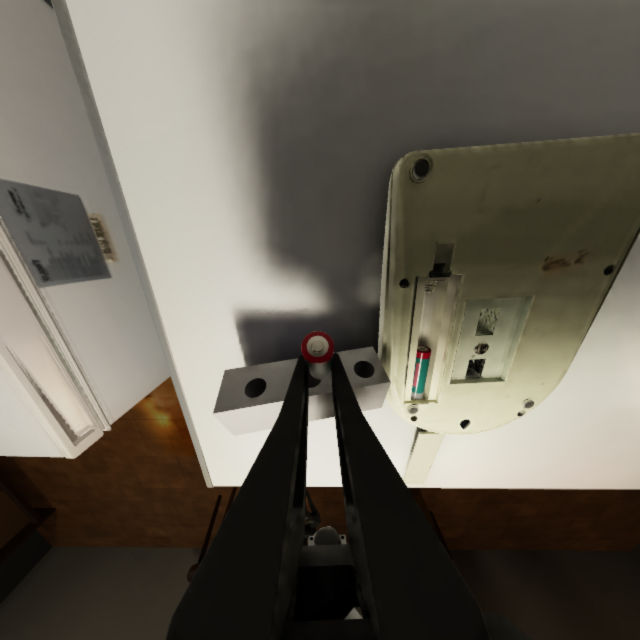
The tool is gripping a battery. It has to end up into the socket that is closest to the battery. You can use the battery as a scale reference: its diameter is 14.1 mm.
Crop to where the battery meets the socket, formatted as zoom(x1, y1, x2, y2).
zoom(240, 260, 390, 410)
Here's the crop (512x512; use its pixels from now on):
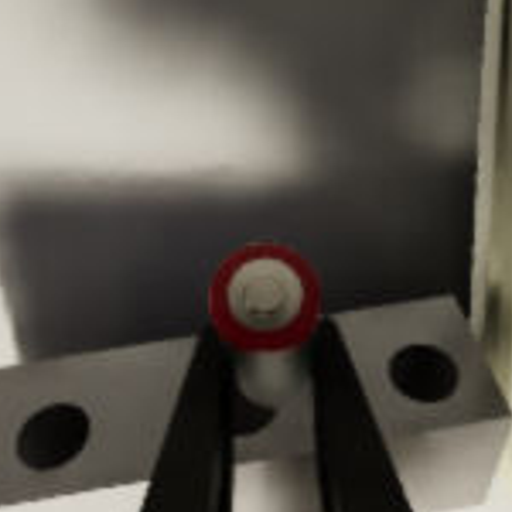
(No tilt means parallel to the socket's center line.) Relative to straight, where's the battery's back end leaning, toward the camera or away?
It's leaning toward the camera.
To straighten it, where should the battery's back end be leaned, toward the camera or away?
It should be leaned away from the camera.
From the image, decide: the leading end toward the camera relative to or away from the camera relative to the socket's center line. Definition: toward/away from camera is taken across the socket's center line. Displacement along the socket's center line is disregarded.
Toward
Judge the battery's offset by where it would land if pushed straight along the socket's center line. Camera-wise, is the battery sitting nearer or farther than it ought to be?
nearer
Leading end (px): (273, 370)
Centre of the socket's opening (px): (243, 403)
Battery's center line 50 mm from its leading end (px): (264, 291)
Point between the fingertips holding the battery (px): (270, 336)
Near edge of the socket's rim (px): (246, 435)
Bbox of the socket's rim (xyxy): [208, 373, 278, 435]
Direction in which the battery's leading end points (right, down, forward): [0.02, 0.43, 0.90]
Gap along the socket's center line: 20.7 mm
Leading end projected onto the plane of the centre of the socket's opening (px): (278, 427)
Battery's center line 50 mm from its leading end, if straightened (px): (255, 161)
